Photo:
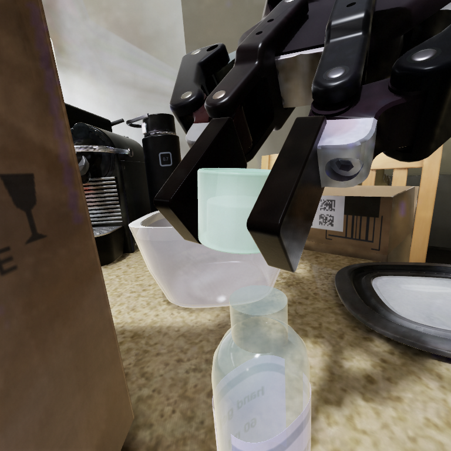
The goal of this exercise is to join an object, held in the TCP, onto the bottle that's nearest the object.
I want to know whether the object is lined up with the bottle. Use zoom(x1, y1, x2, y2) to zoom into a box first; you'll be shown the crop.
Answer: zoom(130, 110, 350, 330)
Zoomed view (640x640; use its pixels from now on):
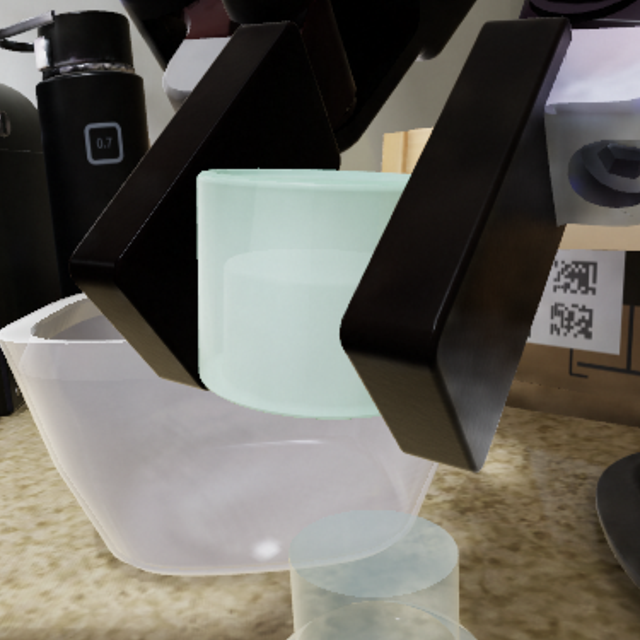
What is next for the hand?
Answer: Swing the object's top 5.9° to the left and 2.5° away from the viewer, pivoting on its leading end. Move the object 4.9 mm to the right and 2.7 mm away from the viewer. Then push it straight on.
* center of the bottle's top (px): (372, 548)
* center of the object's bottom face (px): (317, 377)
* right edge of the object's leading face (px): (436, 382)
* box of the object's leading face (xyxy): [199, 344, 437, 422]
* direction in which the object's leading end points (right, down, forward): [-0.03, 0.96, 0.27]
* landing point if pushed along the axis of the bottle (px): (328, 562)
